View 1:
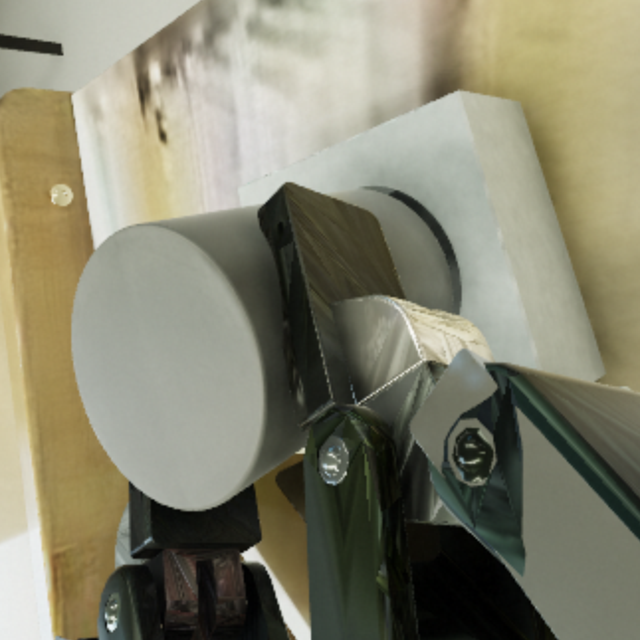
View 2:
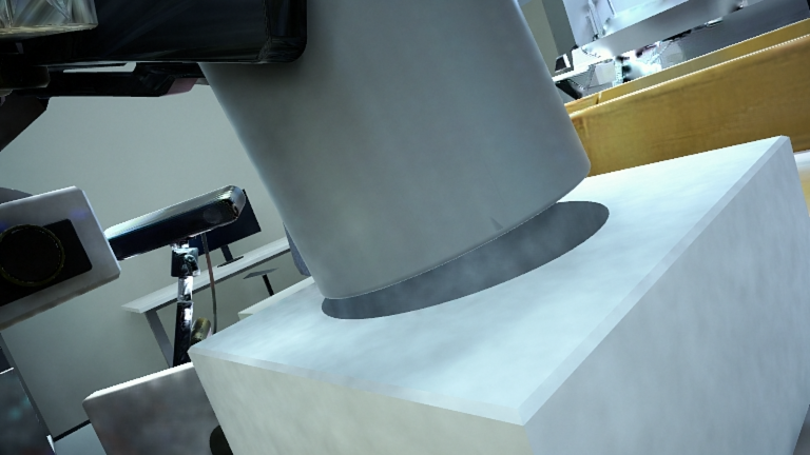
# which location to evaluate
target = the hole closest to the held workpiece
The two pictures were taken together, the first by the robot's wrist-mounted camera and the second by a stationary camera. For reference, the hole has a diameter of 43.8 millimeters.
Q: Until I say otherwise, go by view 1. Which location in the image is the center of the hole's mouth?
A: (375, 280)

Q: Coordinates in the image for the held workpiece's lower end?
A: (364, 283)

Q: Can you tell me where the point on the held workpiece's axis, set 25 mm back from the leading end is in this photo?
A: (298, 309)

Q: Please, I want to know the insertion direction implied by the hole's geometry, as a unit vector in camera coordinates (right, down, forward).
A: [0.67, 0.01, 0.74]

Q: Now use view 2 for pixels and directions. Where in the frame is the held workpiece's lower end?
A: (451, 228)

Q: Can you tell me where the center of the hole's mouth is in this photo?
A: (458, 252)

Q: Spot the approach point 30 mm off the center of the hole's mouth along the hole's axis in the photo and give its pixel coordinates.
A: (389, 58)

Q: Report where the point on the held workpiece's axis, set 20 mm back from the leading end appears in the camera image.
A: (391, 106)

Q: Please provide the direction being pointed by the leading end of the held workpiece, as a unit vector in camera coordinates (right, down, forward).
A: [0.45, 0.89, 0.11]

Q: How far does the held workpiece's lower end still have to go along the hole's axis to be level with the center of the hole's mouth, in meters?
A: 0.0038 m

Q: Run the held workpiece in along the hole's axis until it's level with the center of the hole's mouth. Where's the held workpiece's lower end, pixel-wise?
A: (460, 251)

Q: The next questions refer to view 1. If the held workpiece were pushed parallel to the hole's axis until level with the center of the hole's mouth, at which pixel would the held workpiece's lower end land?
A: (373, 281)

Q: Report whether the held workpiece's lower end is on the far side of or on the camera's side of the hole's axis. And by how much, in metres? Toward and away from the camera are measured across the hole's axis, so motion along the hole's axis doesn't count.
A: 0.0004 m to the far side

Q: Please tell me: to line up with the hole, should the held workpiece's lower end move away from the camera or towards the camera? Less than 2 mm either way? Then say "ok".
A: ok

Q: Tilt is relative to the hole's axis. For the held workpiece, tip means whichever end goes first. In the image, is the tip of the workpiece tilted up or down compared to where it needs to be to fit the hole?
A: up

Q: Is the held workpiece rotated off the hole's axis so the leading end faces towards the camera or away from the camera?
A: away

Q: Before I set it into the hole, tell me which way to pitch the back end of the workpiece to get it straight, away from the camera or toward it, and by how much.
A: Away from the camera by 4°

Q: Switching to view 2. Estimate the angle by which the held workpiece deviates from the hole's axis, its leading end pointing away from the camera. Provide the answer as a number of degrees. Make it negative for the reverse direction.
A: -1

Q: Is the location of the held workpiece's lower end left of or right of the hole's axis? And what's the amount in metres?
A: 0.0003 m right

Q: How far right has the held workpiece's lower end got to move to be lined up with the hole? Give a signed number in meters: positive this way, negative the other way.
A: -0.0003
